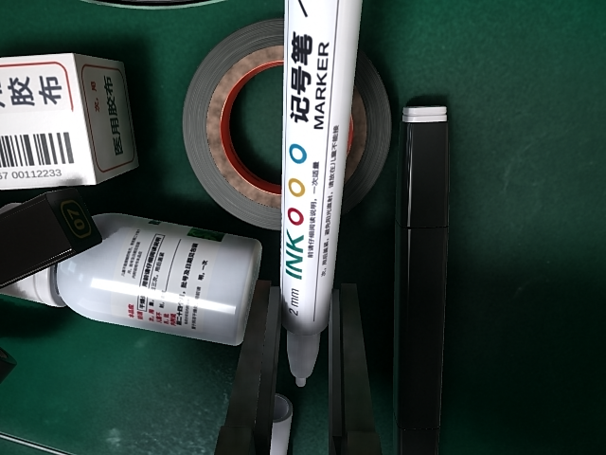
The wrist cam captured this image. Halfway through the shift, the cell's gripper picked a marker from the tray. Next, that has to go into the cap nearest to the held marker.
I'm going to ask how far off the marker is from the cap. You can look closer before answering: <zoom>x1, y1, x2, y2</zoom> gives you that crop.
<zoom>190, 275, 370, 455</zoom>
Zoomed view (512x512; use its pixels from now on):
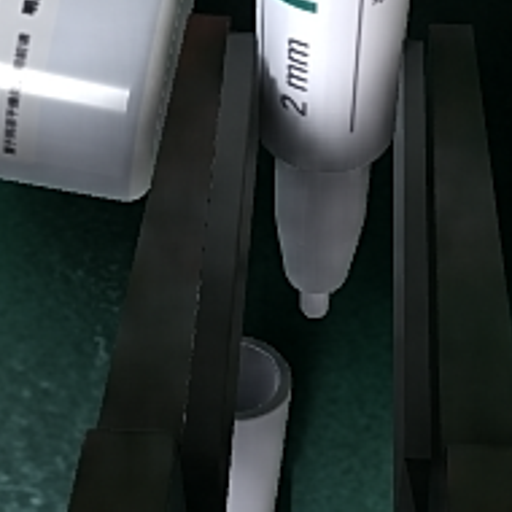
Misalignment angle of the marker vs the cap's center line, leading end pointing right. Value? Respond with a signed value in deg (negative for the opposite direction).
3
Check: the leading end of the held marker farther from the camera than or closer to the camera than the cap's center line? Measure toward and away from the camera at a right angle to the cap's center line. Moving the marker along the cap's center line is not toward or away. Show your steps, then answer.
Leading end at [314, 312], cap at [234, 376]
Gap along the axis ≈ 16.2 mm
Pushed straight in, it lands at [300, 414]
Its miss has a component of 30.4 px closer to the camera
Scale that way ≈ 6.12 px/mm
Offset = 30.4 / 6.12 = 5.0 mm
Final answer: Closer
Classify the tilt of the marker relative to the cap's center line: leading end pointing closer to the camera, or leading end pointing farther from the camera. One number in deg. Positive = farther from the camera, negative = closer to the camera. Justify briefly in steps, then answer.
If it were straight, the marker would be seen about 48° from end-on
It's seen about 36° from end-on
Its back end leans 48 - 36 = 12° closer to the camera, so its leading end points farther from the camera
Final answer: 12
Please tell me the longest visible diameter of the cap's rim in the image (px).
88
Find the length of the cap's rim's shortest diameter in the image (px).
66
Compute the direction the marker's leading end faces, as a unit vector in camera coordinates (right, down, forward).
[-0.04, 0.81, 0.59]
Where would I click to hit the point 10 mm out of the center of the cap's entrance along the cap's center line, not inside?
[240, 315]
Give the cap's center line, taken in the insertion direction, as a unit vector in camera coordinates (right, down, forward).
[-0.10, 0.91, 0.41]
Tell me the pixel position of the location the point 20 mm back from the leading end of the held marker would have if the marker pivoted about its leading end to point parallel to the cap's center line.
[331, 174]
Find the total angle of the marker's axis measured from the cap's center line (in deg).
12
